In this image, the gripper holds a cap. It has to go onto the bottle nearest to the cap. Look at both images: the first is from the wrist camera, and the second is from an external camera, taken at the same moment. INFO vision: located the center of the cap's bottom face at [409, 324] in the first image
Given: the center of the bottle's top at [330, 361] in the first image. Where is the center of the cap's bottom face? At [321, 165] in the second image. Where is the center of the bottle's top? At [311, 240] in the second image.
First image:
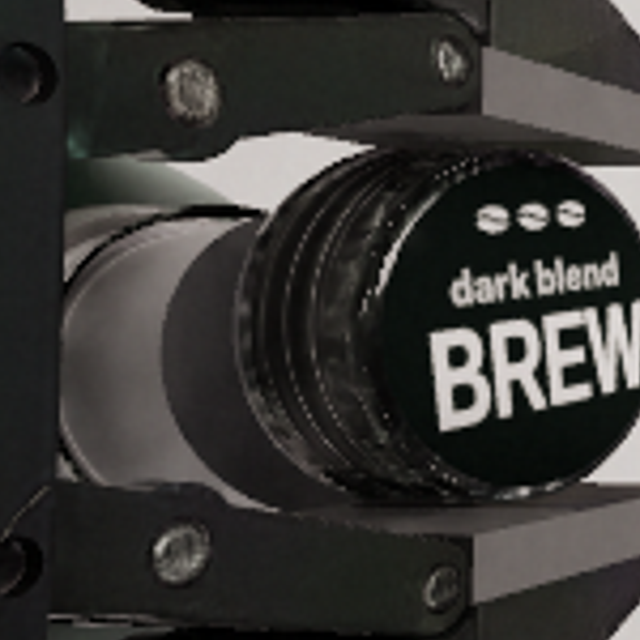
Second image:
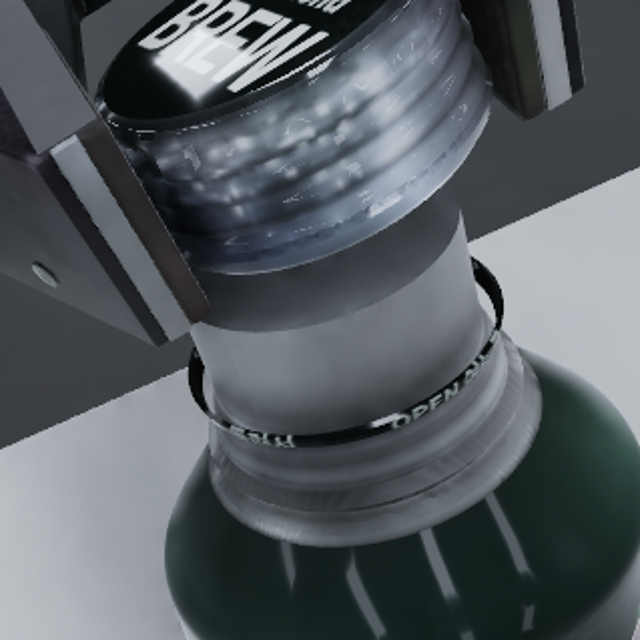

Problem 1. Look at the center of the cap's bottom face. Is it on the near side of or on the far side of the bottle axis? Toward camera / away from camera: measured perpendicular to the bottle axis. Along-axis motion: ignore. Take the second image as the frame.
Near side
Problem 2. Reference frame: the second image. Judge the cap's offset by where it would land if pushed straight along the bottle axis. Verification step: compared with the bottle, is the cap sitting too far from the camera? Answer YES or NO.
NO
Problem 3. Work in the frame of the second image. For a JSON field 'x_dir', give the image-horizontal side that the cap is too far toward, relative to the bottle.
right
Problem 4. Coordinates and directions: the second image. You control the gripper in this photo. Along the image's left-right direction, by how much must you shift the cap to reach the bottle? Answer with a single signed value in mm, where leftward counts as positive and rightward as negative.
+3 mm
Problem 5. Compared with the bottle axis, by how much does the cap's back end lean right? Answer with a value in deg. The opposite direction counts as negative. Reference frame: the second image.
-7.8
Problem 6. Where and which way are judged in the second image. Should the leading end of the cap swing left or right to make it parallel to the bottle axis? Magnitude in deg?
7.8° left
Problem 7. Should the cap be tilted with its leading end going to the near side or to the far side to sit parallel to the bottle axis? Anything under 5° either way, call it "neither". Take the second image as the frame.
neither
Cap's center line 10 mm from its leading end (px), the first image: [480, 324]
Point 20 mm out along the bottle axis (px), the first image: [472, 337]
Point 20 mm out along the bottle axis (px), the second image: [262, 77]
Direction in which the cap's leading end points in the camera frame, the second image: [0.44, 0.66, 0.61]
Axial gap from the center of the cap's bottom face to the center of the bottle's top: 9 mm
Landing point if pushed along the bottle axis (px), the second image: [341, 237]
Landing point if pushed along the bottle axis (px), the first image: [347, 335]
